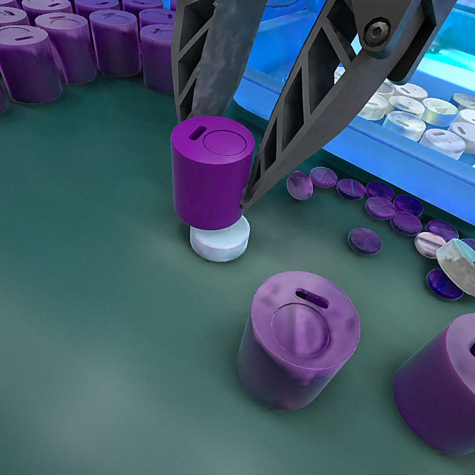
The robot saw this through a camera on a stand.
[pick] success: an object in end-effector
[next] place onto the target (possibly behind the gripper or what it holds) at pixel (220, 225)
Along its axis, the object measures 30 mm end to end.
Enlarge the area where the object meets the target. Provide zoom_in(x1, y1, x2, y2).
zoom_in(120, 80, 310, 270)
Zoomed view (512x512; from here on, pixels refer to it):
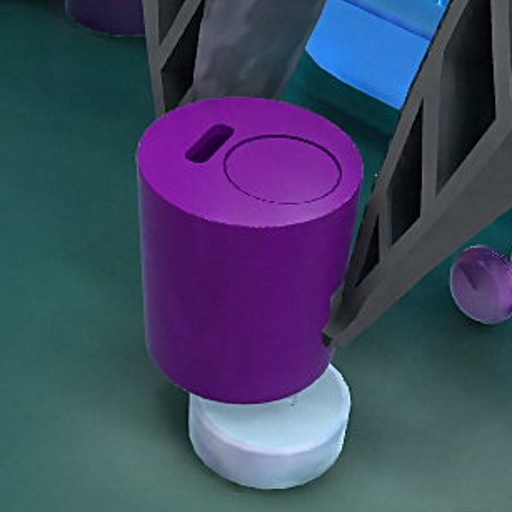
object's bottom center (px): [241, 335]
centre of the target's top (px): [271, 392]
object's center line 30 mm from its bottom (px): [251, 157]
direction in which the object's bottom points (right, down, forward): [-0.10, 0.65, 0.75]
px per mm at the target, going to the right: 7.1
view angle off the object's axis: 46°
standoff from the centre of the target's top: 3.1 mm
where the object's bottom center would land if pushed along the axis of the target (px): [239, 351]
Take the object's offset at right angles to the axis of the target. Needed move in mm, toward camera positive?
7.8 mm
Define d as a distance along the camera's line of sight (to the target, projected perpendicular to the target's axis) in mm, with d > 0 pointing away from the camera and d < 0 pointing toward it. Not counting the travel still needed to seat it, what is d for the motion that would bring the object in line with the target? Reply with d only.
-7.8
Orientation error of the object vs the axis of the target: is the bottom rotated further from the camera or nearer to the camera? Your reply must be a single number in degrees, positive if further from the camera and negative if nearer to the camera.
1
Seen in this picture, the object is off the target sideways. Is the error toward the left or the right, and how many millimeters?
Toward the left, 5.0 mm
